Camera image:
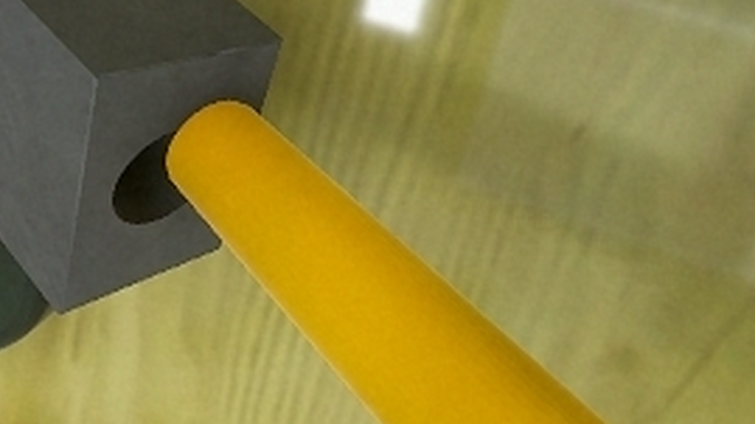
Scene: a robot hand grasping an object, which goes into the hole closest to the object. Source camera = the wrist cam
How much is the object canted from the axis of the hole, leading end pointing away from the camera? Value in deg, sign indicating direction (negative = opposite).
1

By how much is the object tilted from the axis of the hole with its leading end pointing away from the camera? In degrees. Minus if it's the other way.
1

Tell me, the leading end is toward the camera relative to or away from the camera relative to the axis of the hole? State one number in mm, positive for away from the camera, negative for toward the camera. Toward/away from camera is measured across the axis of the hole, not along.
-0.8

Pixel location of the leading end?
(207, 139)

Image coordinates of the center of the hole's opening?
(166, 177)

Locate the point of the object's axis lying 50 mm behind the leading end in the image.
(350, 285)

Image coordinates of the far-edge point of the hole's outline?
(189, 199)

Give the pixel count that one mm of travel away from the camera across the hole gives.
2.5

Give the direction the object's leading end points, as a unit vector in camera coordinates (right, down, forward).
[-0.67, -0.61, 0.43]

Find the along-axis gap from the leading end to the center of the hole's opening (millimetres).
0.8 mm

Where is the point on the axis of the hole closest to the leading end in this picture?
(167, 179)

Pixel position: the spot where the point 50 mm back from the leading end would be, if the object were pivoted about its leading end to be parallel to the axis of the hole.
(353, 283)

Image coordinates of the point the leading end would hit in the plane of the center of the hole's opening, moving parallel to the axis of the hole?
(205, 137)
